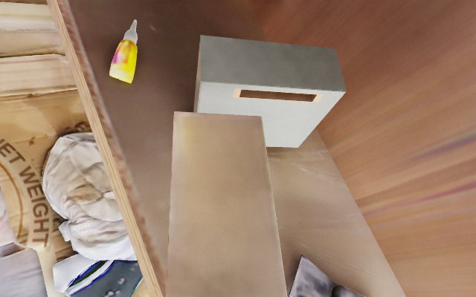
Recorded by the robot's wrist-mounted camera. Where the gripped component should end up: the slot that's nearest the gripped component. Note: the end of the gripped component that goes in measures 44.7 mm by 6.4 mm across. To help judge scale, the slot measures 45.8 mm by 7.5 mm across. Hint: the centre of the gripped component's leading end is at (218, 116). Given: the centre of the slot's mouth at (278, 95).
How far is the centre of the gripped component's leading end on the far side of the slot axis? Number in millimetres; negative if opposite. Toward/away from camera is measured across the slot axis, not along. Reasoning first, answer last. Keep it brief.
Leading end at (218, 116), slot at (278, 95)
Gap along the axis ≈ 20.6 mm
Pushed straight in, it lands at (217, 83)
Its miss has a component of 18.4 px towards the camera
Scale that way ≈ 1.07 px/mm
Offset = 18.4 / 1.07 = 17.2 mm
Final answer: -17.2

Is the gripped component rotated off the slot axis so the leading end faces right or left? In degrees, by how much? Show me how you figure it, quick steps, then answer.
Leading end at (218, 116)
50 mm back along its center line: (224, 211)
If it were straight, that would be at (222, 214)
The difference has a component of 3.4 px right
At about 2.32 px/mm, that's 3.4 / 2.32 = 1.5 mm
Its back end leans asin(1.5 / 50) = 2° that way, so its leading end points left
Final answer: 2° left

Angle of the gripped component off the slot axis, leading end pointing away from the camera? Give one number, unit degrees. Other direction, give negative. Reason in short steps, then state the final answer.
If it were straight, the gripped component would be seen about 59° from end-on
It's seen about 53° from end-on
Its back end leans 59 - 53 = 6° towards the camera, so its leading end points away from the camera
Final answer: 6

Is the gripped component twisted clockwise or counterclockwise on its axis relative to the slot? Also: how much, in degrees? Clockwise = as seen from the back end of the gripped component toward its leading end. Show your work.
Across its leading end, its midline runs from (174, 112) to (260, 119)
Matched to the slot, that would run from (174, 114) to (261, 118)
So it's rolled about 3° clockwise
Final answer: 3° clockwise
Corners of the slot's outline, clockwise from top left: (241, 89), (317, 94), (312, 101), (238, 97)
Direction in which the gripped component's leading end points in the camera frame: [-0.08, -0.86, 0.50]
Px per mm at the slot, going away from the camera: 1.0
